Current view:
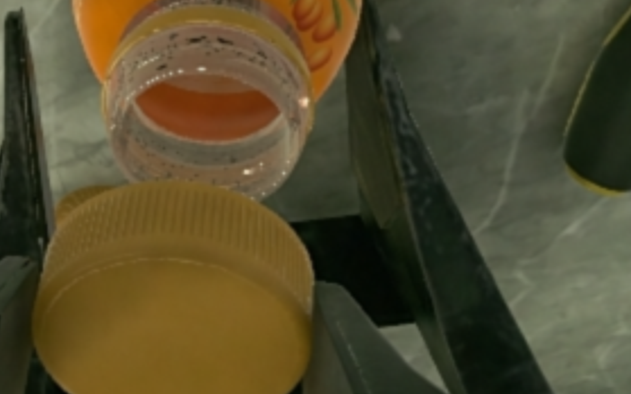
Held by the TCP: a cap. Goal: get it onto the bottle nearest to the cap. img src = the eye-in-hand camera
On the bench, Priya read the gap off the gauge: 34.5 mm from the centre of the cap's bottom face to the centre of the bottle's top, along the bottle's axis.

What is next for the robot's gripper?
Move the cap 2.2 mm right and 1.9 mm away from the camera. Then slide it straight on.
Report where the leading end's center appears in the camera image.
(179, 280)
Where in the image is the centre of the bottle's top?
(204, 144)
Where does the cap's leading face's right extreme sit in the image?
(312, 292)
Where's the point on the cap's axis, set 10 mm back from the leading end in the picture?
(173, 332)
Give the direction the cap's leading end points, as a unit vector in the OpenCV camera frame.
[0.04, -0.59, 0.81]
